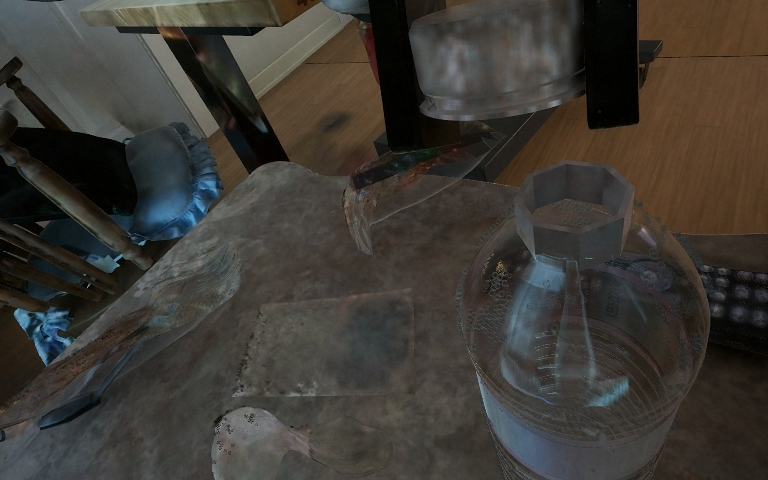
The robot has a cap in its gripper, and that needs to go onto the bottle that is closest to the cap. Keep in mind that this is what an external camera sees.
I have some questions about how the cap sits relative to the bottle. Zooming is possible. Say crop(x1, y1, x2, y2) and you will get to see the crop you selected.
crop(318, 0, 768, 450)
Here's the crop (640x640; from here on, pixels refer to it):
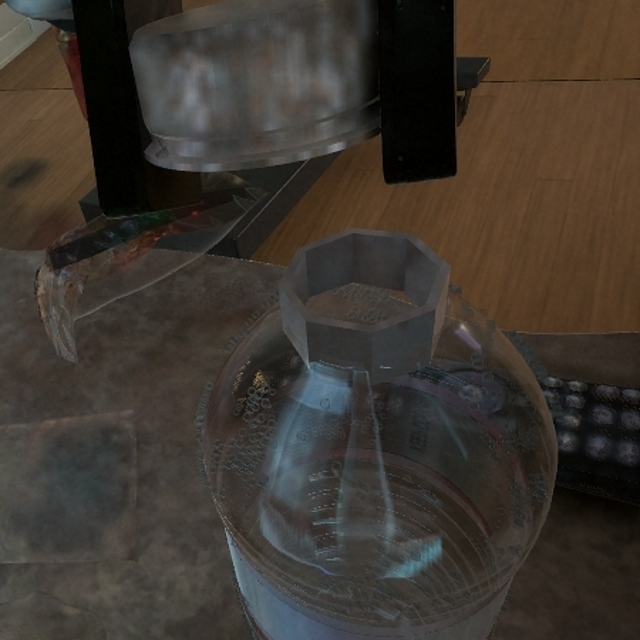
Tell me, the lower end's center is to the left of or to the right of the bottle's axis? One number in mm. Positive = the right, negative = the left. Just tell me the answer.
-11.3
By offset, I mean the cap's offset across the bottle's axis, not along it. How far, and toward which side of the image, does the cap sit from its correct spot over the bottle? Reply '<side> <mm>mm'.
left 11.3mm
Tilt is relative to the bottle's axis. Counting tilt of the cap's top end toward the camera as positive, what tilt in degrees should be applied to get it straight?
14°
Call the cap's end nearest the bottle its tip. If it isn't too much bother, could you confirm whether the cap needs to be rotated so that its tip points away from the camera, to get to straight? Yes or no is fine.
Yes
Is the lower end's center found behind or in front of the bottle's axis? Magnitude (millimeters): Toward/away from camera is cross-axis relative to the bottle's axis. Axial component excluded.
6.8 mm in front
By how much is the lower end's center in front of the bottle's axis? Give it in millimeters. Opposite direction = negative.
6.8
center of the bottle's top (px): (360, 275)
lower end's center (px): (265, 131)
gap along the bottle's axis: 30.7 mm
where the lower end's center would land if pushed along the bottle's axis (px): (285, 310)
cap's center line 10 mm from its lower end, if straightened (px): (256, 50)
